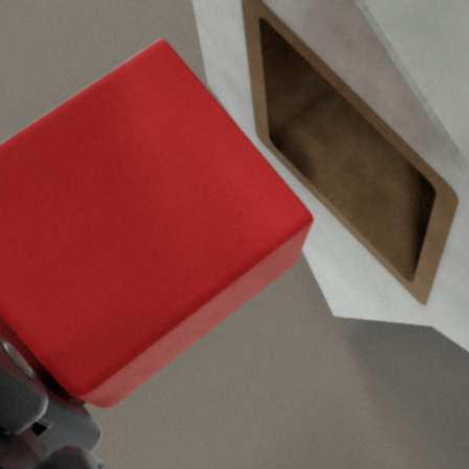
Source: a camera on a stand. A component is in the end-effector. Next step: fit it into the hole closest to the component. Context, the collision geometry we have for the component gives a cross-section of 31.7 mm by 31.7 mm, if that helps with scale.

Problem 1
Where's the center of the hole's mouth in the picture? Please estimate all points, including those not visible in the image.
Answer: (342, 162)
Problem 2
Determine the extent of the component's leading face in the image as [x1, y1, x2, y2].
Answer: [161, 33, 316, 263]
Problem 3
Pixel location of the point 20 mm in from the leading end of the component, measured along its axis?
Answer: (125, 242)
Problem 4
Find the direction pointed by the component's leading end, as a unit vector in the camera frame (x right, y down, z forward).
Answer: [0.72, -0.62, 0.30]
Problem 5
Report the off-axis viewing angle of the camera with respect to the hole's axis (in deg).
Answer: 70.4
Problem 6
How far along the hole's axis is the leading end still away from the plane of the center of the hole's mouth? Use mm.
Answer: 12.1 mm
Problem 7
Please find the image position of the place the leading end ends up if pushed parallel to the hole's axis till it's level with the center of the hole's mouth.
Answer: (298, 116)
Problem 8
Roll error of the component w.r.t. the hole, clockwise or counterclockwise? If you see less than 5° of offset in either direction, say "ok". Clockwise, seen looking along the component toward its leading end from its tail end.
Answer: clockwise
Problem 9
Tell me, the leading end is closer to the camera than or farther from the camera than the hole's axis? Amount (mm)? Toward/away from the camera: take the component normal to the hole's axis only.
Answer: 3.3 mm farther
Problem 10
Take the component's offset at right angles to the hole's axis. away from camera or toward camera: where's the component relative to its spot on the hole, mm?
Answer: away from camera, 3.3 mm
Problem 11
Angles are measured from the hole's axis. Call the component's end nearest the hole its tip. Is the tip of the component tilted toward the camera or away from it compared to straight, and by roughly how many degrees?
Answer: Toward the camera, 3.3°
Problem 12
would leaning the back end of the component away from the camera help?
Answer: no
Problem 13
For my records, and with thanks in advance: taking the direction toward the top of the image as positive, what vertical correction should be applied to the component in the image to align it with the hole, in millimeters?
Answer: -9.5 mm
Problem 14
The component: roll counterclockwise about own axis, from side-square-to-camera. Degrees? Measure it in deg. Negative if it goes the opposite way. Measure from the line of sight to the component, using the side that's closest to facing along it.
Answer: 12.7
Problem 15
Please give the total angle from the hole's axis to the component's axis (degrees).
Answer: 3.3
